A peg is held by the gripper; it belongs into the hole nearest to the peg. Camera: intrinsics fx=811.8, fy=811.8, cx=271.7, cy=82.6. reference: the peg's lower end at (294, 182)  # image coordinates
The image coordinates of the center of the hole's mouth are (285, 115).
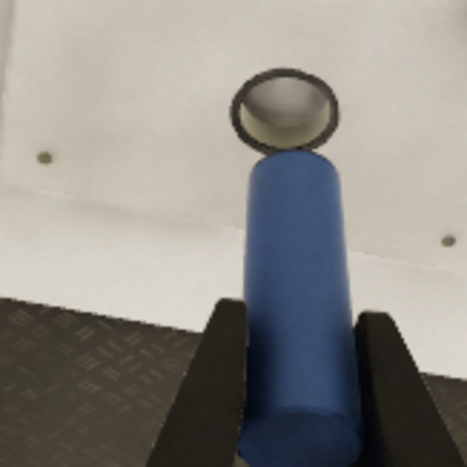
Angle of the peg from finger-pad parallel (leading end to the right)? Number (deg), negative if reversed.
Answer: +1

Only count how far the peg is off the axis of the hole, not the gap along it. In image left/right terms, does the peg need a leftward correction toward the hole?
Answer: Yes

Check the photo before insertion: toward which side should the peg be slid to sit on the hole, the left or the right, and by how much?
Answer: The left, 1.3 mm

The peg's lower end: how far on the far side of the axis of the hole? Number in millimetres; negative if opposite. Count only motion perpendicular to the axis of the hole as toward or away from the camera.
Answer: -3.7

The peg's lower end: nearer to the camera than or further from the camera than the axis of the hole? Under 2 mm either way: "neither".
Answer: nearer
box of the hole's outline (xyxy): [239, 77, 330, 150]
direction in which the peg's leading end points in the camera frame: [0.01, -0.57, 0.82]
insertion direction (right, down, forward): [0.00, -0.57, 0.82]
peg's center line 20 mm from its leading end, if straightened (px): (296, 270)
